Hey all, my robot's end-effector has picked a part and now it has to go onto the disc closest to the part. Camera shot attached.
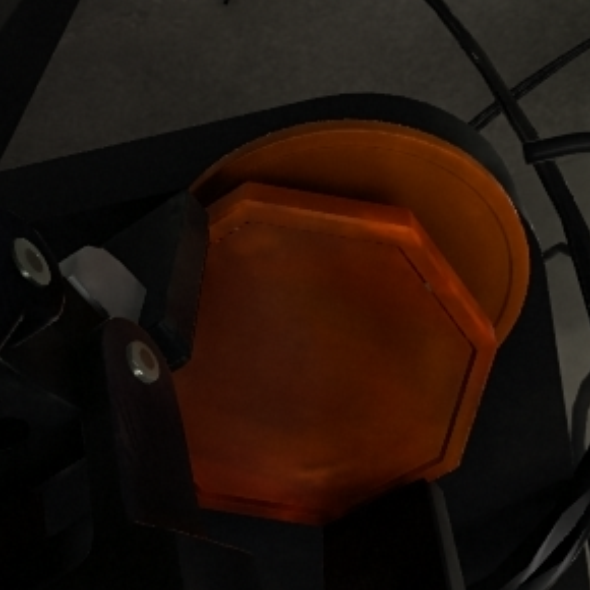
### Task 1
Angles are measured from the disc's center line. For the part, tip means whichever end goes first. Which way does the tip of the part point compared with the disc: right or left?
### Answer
Right
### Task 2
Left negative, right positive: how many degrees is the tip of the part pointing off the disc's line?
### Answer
2.9°
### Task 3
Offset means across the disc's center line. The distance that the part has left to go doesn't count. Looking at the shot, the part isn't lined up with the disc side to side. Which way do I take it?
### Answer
Right
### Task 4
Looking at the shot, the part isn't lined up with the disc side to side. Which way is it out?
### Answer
Left
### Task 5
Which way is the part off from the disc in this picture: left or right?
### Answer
left
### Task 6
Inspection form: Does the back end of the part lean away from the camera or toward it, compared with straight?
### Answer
The back end leans 7.3° toward the camera.
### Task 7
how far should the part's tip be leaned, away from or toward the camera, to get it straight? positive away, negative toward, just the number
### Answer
-7.3°
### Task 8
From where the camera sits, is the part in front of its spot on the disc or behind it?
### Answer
behind
